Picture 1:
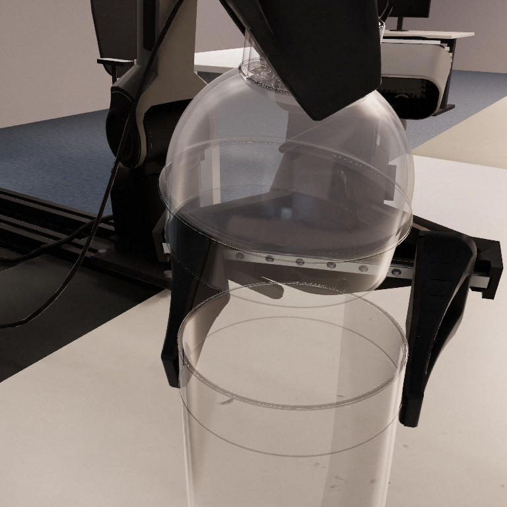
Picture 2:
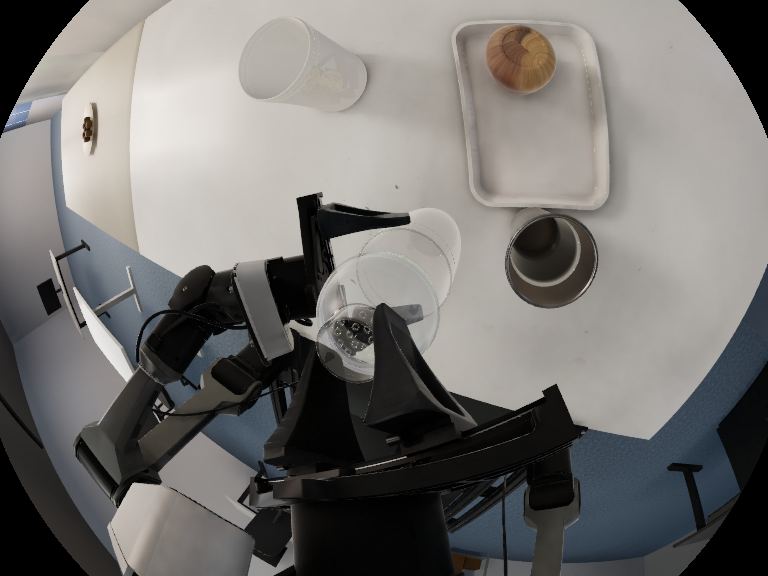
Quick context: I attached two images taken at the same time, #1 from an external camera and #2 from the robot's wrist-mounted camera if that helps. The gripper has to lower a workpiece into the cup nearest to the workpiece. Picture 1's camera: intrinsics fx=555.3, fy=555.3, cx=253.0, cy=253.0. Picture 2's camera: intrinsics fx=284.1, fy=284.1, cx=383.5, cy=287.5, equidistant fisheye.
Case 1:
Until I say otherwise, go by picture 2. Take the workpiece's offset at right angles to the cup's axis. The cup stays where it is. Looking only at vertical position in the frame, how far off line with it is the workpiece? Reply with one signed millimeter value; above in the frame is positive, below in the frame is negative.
-7.7 mm
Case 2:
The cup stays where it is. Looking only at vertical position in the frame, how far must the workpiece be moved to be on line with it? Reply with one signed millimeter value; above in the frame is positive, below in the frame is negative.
+7.7 mm
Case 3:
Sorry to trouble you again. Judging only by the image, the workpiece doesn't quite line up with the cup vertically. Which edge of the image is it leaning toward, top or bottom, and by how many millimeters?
Bottom, 7.7 mm
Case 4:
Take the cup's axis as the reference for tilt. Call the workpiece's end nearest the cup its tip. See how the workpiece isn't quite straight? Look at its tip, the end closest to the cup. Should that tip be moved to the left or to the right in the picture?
Right
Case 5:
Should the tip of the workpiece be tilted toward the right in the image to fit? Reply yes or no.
yes
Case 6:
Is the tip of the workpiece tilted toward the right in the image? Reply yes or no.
no
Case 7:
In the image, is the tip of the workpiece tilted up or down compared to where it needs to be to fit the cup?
down
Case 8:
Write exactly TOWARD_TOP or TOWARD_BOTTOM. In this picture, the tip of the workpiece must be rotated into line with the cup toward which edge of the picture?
TOWARD_TOP
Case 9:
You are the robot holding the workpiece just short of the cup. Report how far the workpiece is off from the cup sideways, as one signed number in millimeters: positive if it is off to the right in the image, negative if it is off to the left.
-3.2 mm
